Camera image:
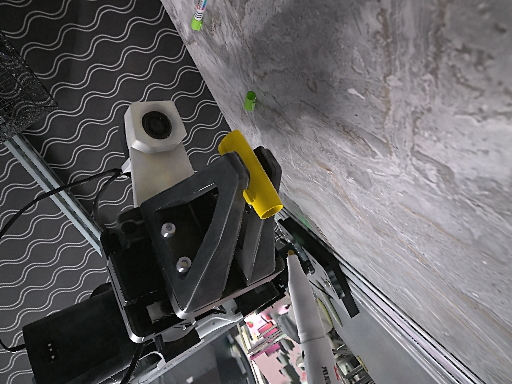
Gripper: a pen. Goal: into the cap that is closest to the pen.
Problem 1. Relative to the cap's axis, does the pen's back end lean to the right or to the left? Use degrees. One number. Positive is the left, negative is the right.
14.6
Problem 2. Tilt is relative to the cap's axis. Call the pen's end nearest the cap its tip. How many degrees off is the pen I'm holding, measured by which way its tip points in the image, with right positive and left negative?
14.6°
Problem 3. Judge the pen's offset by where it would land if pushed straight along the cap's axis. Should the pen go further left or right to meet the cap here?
right
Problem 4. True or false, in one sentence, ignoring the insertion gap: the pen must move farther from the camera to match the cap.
True, it must move farther from the camera.
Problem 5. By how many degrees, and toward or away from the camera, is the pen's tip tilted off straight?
11.4 degrees, away from the camera.
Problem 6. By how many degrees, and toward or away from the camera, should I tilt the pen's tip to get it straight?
11.4 degrees, toward the camera.
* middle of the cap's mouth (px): [272, 211]
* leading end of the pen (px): [290, 249]
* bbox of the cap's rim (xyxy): [261, 205, 282, 218]
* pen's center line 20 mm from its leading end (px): [303, 302]
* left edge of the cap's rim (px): [262, 217]
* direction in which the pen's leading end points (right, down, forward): [-0.19, -0.84, 0.50]
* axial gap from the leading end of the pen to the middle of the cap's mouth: 18 mm
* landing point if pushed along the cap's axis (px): [268, 211]
